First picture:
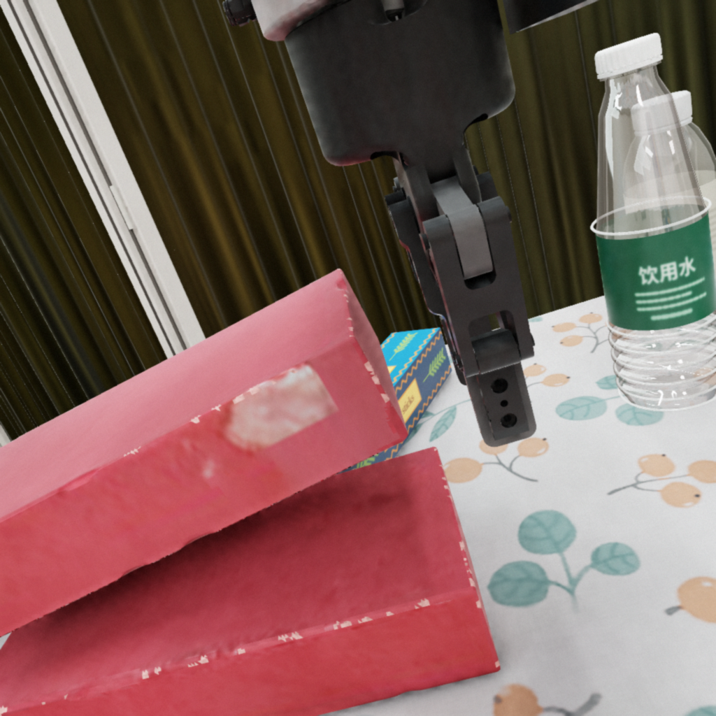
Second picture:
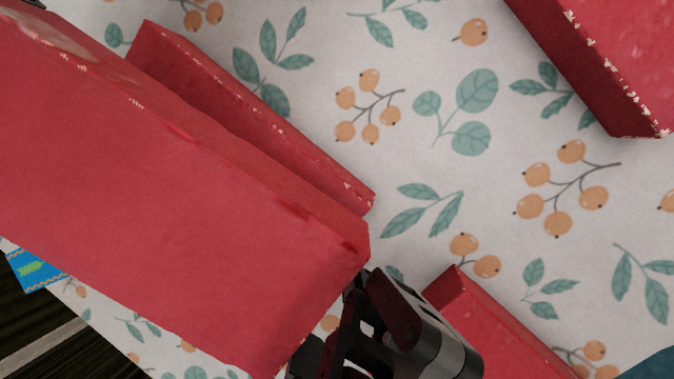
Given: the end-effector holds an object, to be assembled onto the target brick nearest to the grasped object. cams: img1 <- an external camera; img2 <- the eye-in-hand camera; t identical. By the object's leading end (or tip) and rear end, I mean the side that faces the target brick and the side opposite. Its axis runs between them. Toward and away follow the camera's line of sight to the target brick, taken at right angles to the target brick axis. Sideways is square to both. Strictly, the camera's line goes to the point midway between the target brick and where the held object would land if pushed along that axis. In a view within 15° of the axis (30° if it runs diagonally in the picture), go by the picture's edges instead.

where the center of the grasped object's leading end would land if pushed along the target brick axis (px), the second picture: (219, 182)
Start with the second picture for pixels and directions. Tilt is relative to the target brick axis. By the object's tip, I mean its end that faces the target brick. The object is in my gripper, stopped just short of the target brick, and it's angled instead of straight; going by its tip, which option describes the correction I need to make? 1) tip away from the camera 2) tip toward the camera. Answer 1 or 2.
2
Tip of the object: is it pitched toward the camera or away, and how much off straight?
Away, 7°
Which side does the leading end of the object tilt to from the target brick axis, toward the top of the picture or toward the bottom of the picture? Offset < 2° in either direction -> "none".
up
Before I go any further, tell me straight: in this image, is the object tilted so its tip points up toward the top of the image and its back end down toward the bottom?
Yes
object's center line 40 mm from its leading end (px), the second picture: (143, 212)
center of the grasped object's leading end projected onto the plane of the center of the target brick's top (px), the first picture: (215, 554)
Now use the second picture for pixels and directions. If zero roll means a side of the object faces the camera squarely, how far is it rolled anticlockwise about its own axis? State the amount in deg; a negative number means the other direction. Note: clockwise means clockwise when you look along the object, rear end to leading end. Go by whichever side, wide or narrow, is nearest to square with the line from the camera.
30
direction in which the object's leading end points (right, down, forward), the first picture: [0.46, 0.82, 0.35]
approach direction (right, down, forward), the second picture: [0.20, -0.18, 0.96]
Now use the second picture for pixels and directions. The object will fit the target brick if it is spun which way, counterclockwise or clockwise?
clockwise
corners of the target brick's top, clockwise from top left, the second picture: (143, 15), (373, 206), (288, 303), (88, 130)
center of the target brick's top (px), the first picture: (225, 565)
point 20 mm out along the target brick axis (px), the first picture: (210, 534)
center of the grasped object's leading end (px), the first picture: (180, 486)
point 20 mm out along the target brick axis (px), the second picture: (204, 167)
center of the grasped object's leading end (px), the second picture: (183, 192)
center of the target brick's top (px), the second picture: (219, 165)
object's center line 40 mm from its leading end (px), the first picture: (133, 424)
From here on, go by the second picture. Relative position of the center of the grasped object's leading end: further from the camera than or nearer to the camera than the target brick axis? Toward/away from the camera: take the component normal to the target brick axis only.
further
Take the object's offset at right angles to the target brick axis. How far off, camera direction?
4 mm too far from the camera.
